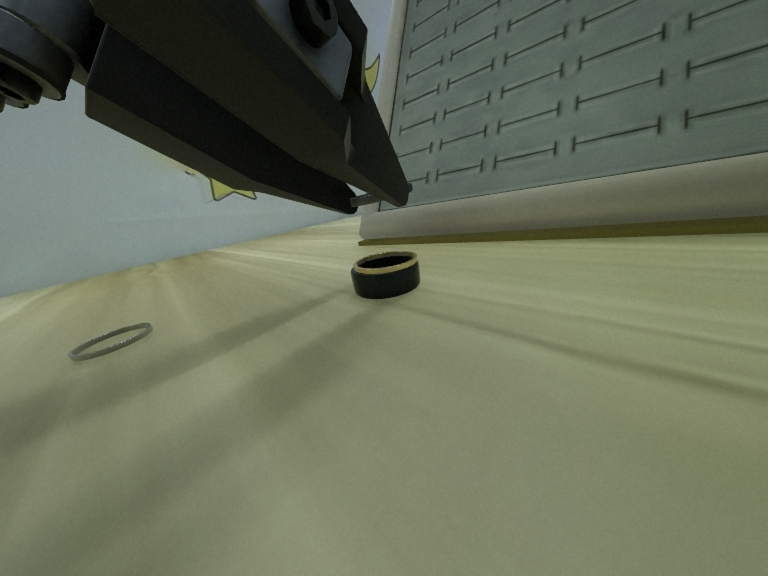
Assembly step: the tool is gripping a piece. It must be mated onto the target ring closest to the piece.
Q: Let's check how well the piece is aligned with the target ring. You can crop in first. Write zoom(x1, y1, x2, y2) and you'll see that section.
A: zoom(330, 170, 450, 290)
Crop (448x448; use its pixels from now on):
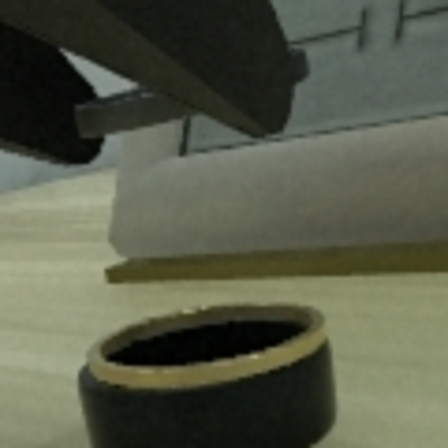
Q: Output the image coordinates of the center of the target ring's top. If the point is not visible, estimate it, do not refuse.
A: (204, 330)
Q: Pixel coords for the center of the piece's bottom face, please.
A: (194, 106)
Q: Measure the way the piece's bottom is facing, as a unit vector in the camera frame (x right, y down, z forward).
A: [0.24, 0.88, 0.41]
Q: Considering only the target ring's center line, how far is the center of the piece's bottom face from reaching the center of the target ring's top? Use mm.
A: 19 mm
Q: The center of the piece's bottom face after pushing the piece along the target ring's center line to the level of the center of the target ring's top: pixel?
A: (226, 308)
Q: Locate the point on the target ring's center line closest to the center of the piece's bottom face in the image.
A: (167, 111)
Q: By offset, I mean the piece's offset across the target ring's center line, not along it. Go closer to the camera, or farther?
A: Closer.
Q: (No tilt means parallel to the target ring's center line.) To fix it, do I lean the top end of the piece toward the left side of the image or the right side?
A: Right side
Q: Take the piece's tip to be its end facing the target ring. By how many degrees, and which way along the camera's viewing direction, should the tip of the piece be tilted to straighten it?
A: 4° toward the camera
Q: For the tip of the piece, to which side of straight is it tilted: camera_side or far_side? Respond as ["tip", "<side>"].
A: ["tip", "far_side"]
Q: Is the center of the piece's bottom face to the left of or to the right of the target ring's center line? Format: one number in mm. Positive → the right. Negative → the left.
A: 2
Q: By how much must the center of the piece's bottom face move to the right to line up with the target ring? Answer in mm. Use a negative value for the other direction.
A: -2
